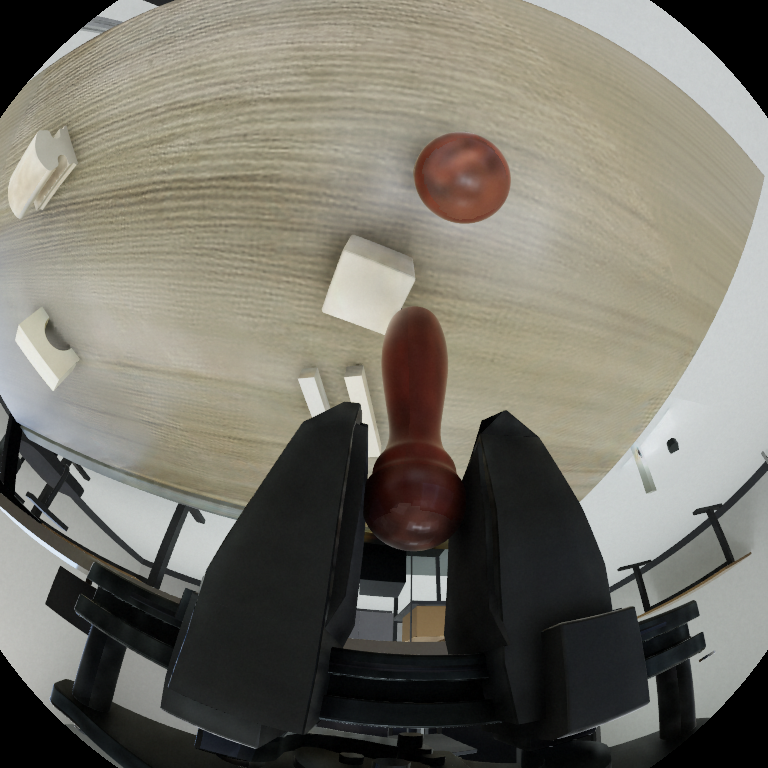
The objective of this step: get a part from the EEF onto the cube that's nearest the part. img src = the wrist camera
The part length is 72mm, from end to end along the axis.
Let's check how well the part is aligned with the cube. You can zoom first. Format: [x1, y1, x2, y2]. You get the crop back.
[250, 240, 560, 550]
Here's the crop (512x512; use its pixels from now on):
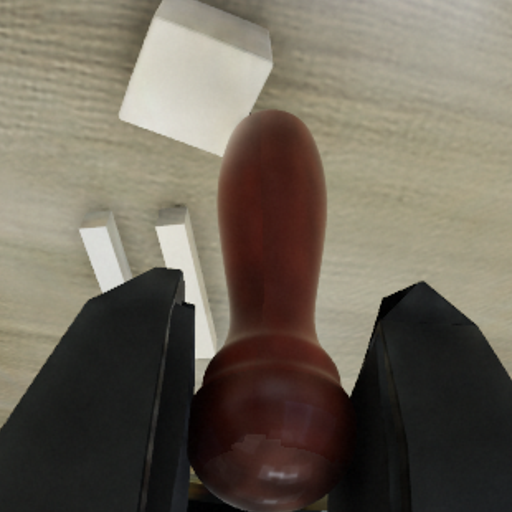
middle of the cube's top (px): (192, 92)
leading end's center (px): (271, 146)
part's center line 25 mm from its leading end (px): (272, 219)
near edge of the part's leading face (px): (276, 107)
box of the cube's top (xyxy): [115, 15, 275, 161]
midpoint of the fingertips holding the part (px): (274, 343)
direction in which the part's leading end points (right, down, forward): [0.07, -0.60, 0.80]
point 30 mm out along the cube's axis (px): (177, 154)
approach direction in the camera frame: [0.05, -0.62, 0.78]
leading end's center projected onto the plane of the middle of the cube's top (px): (267, 98)
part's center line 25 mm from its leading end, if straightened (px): (276, 222)
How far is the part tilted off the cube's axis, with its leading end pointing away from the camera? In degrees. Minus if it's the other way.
1
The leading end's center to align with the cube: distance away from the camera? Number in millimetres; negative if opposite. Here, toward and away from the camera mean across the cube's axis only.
0.0
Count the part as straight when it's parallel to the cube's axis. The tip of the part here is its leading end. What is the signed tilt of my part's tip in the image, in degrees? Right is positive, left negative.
2°
